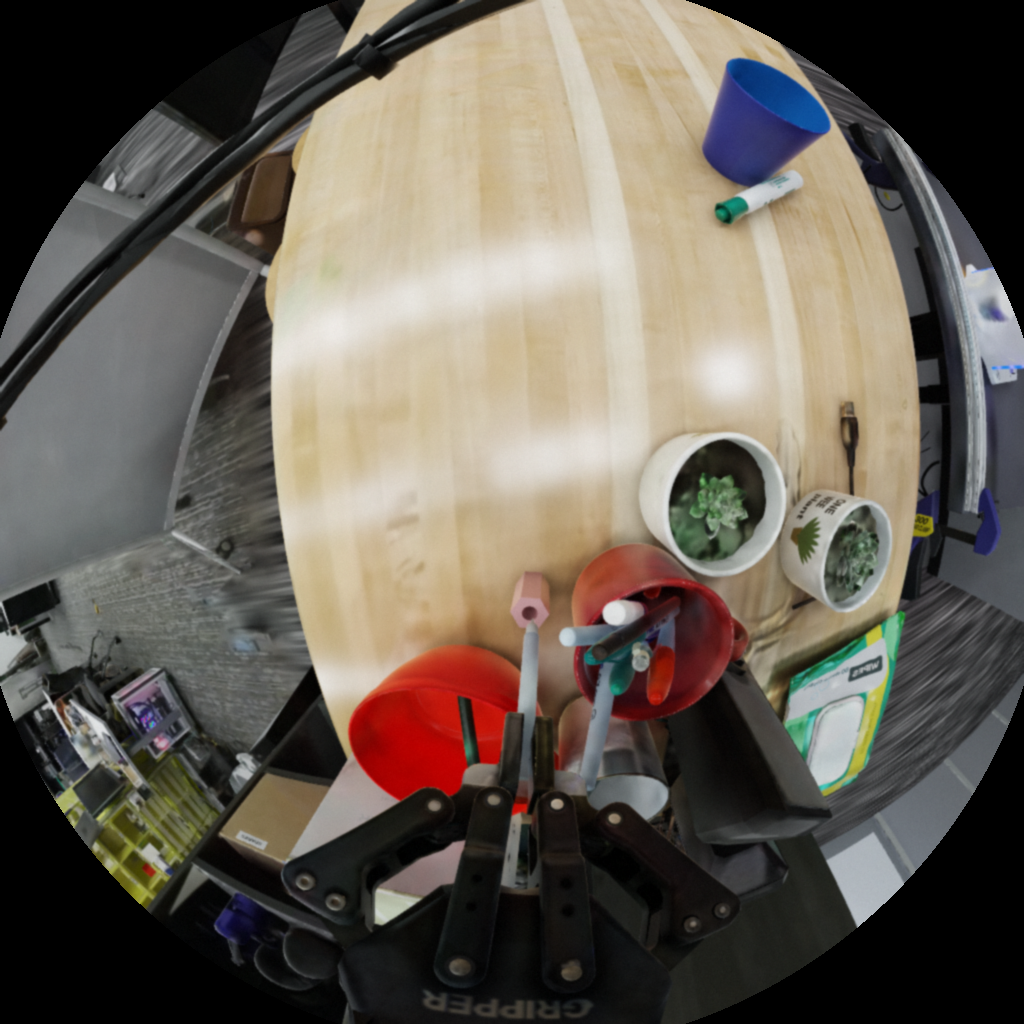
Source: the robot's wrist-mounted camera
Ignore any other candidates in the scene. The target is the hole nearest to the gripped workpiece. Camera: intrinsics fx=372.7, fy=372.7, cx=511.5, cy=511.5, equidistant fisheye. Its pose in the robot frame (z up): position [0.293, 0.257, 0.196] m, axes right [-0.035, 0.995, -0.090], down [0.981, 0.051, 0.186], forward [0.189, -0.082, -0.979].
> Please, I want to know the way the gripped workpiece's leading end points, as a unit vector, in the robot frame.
[-0.31, -0.01, -0.95]
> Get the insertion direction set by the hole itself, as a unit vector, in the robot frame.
[0.00, 0.00, -1.00]
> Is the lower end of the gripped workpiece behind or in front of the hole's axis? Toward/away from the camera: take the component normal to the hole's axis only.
in front
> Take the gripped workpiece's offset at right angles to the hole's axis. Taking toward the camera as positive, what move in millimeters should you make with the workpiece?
-2 mm
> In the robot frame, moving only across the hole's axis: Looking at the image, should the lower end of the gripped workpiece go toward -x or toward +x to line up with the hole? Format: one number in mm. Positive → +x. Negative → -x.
+2
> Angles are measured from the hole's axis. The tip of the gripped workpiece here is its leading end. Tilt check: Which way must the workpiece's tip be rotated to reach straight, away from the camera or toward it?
The tip must be rotated 18° away from the camera.
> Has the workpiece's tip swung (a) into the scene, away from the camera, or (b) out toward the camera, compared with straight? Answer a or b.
b
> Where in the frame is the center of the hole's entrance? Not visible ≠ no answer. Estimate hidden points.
(529, 613)
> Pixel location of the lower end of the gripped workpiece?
(532, 618)
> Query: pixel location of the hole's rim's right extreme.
(537, 614)
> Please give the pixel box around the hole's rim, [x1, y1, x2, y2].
[521, 606, 537, 620]
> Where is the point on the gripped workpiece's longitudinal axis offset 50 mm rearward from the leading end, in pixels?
(527, 693)
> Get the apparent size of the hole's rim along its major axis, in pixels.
16 px
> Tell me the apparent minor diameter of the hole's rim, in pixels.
14 px
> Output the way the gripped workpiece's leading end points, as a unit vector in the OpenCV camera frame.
[0.08, -0.48, 0.87]
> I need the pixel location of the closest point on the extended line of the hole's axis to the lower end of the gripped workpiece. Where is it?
(528, 621)
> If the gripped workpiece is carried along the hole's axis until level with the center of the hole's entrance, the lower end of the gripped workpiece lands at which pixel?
(533, 610)
